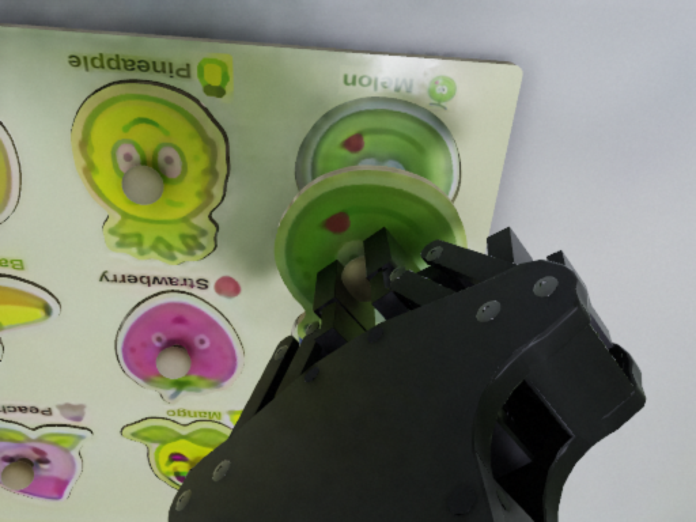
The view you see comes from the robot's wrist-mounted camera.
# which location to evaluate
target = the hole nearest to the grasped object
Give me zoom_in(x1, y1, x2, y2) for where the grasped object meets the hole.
zoom_in(120, 0, 530, 410)
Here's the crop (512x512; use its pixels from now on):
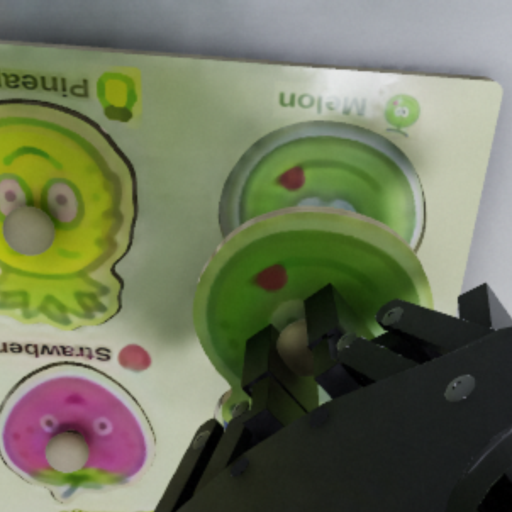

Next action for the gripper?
Move the grasped object 5.0 mm to the right and 9.0 mm toward the viewer. Then push it straight in.

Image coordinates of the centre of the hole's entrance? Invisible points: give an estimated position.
(321, 241)

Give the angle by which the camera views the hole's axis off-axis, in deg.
22°

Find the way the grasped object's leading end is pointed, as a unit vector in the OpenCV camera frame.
[0.00, -0.48, 0.87]

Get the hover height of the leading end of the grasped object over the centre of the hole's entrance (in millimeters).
35.1 mm

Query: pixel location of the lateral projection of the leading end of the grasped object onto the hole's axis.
(330, 298)

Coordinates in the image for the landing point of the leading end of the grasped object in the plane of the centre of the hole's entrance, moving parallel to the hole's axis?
(307, 274)
